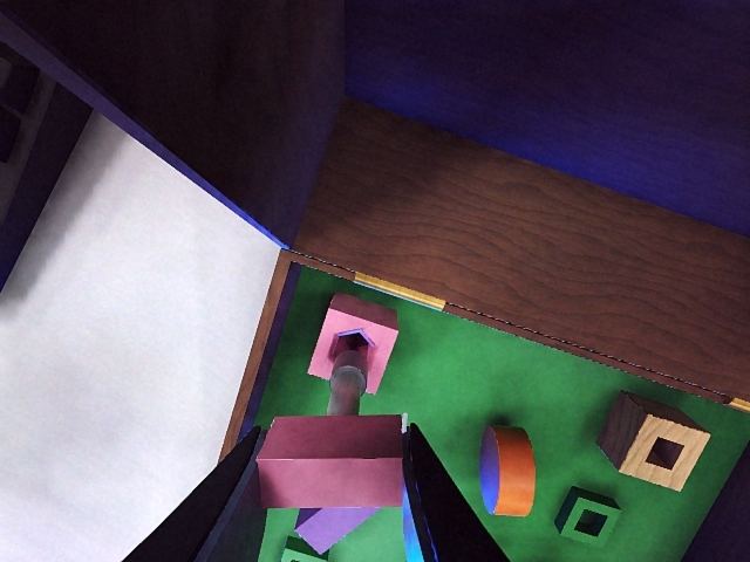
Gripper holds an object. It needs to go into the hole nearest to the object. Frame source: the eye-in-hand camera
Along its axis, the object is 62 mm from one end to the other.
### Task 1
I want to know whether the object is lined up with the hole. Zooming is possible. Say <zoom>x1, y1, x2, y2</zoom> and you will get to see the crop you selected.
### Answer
<zoom>280, 270, 440, 430</zoom>
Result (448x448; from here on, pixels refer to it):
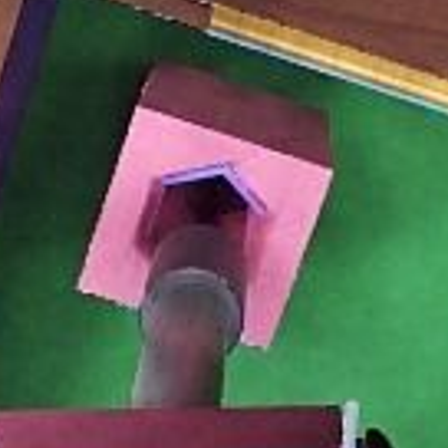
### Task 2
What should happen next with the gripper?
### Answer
It's lined up and straight, so slide it straight in.
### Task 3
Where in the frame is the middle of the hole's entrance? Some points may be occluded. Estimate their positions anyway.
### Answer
(203, 231)
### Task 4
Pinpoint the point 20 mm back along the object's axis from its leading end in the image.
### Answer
(186, 344)
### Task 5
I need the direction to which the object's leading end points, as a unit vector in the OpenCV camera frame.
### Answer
[0.02, -0.21, 0.98]
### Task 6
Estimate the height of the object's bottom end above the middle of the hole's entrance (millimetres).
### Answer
11.9
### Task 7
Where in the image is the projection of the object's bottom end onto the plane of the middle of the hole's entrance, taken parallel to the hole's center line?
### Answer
(206, 232)
